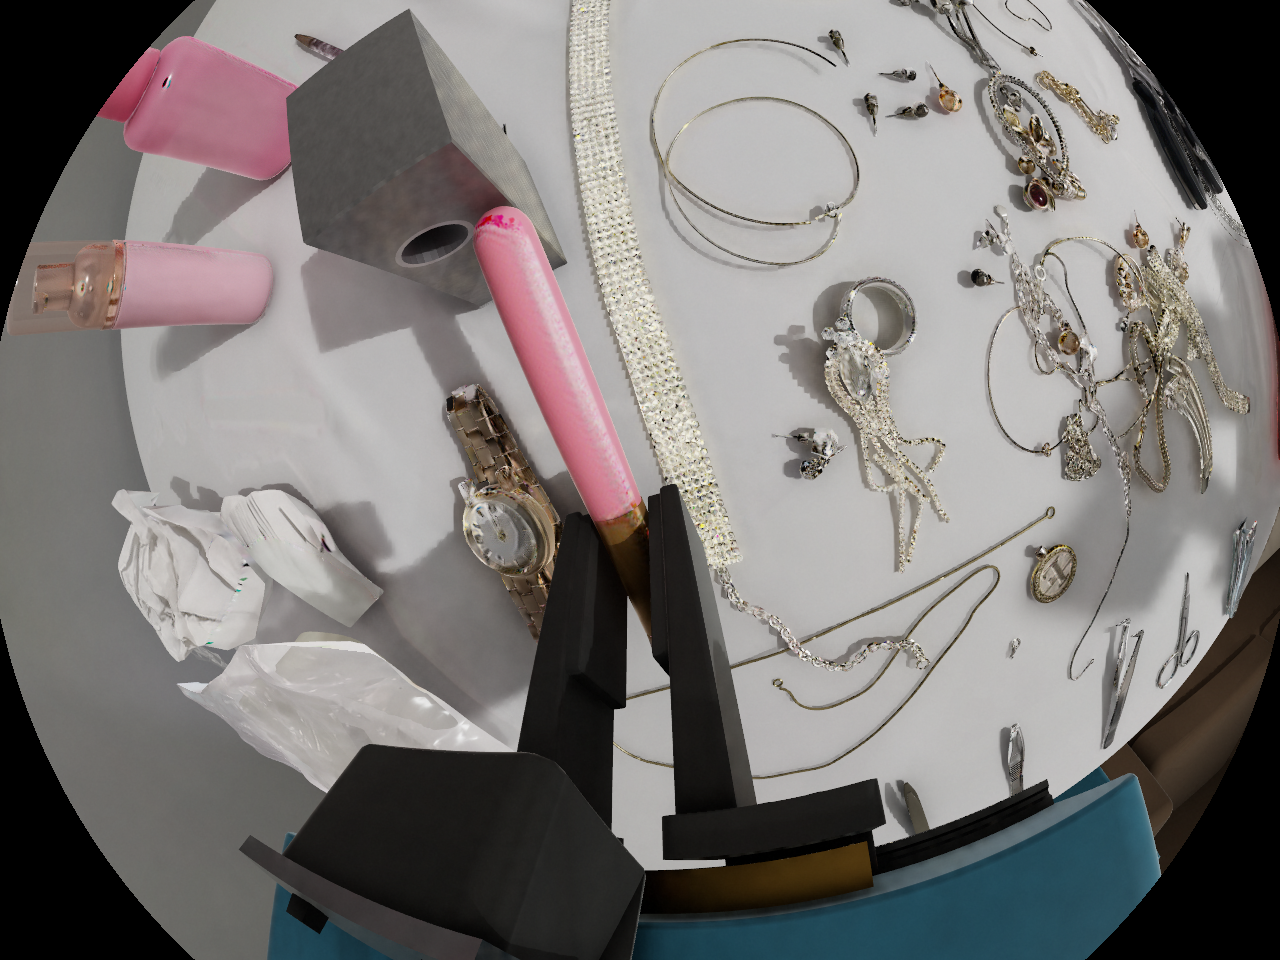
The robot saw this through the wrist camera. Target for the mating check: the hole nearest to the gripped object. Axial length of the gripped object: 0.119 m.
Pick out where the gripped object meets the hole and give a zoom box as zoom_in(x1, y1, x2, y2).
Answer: zoom_in(310, 80, 720, 490)
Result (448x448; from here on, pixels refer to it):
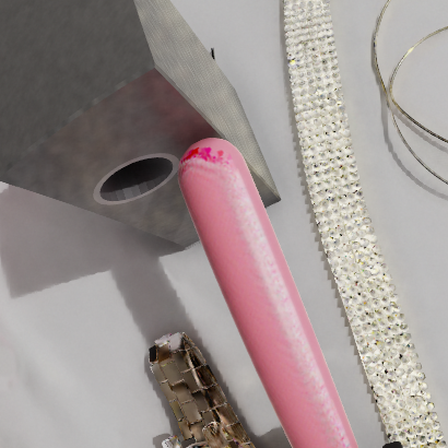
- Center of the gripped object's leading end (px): (199, 142)
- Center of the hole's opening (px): (136, 180)
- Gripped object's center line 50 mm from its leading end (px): (298, 378)
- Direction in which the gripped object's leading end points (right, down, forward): [-0.35, -0.86, -0.37]
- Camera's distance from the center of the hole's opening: 10.5 cm
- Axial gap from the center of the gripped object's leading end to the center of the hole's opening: 0.9 mm
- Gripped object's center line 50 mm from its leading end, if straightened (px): (296, 386)
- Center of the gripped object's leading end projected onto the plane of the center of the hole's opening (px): (198, 138)

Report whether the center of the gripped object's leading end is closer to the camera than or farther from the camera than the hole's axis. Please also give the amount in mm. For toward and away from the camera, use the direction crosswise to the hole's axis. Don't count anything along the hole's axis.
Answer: Closer, 6.7 mm

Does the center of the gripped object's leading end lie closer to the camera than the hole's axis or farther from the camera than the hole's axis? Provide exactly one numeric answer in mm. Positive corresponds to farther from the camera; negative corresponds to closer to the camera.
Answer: -6.7

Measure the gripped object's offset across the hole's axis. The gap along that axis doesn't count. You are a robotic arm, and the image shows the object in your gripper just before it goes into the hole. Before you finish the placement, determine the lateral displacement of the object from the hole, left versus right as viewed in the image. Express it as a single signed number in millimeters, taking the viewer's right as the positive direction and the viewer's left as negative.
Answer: +13.8 mm

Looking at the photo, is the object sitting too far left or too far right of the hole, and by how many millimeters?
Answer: Too far right, 13.8 mm

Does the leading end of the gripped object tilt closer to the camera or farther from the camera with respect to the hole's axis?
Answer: Closer

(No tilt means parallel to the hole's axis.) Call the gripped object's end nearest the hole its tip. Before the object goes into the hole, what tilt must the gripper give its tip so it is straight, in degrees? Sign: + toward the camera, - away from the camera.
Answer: -12.1°
